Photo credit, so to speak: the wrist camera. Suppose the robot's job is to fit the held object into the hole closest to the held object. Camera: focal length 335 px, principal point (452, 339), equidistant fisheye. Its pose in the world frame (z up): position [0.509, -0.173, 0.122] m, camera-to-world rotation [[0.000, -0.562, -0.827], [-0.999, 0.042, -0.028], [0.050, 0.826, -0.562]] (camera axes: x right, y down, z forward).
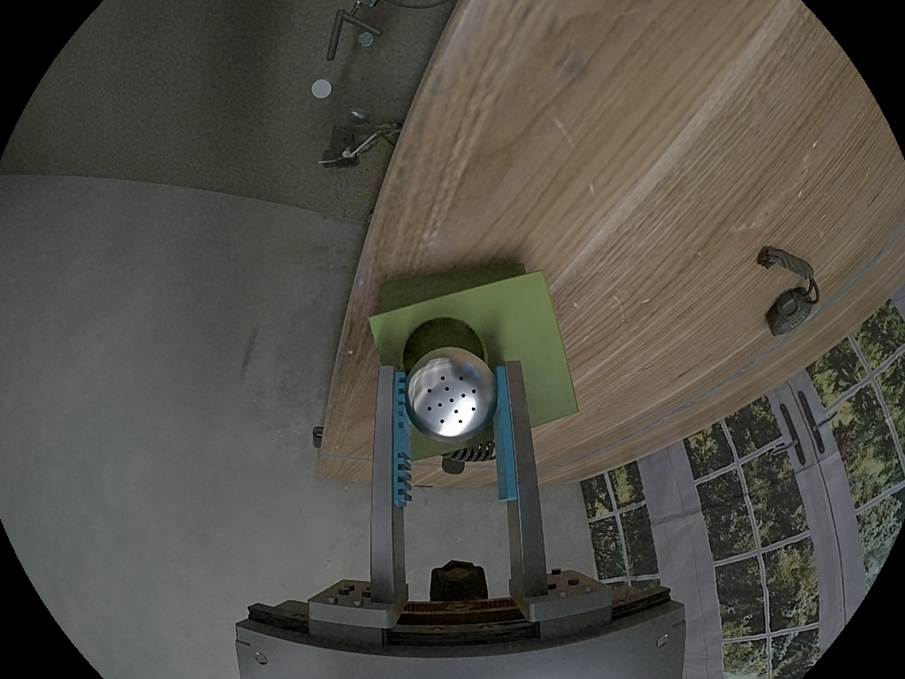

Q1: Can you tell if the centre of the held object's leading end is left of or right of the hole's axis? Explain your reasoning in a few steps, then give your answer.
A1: Leading end at (449, 389), hole at (443, 360)
Gap along the axis ≈ 11.4 mm
Pushed straight in, it lands at (449, 385)
Its miss has a component of 5.5 px right
Scale that way ≈ 2.34 px/mm
Offset = 5.5 / 2.34 = 2.4 mm
Final answer: Right
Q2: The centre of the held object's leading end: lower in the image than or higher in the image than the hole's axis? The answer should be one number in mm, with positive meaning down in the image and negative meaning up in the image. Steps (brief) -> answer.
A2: Leading end at (449, 389), hole at (443, 360)
Gap along the axis ≈ 11.4 mm
Pushed straight in, it lands at (449, 385)
Its miss has a component of 24.4 px down in the image
Scale that way ≈ 2.32 px/mm
Offset = 24.4 / 2.32 = 10.5 mm
Final answer: +10.5
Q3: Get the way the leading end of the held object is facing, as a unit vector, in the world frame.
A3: [-0.81, 0.01, -0.58]
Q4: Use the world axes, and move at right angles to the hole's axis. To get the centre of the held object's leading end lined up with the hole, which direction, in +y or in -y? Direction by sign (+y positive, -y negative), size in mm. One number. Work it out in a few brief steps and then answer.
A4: Move right ≈ -2.4 mm, along [-0.02, -1.00, 0.03]
Move down in the image ≈ -10.5 mm, along [-0.57, 0.04, 0.82]
y: -2.4 × -1.0 + -10.5 × 0.04 = 2.0 mm
Final answer: +2.0
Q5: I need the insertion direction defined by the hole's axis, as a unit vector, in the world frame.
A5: [-0.82, 0.00, -0.57]
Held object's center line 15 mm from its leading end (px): (451, 396)
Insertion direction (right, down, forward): [-0.03, -0.01, 1.00]
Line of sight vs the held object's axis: 10°
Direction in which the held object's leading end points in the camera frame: [-0.03, -0.02, 1.00]
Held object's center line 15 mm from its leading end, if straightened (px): (450, 396)
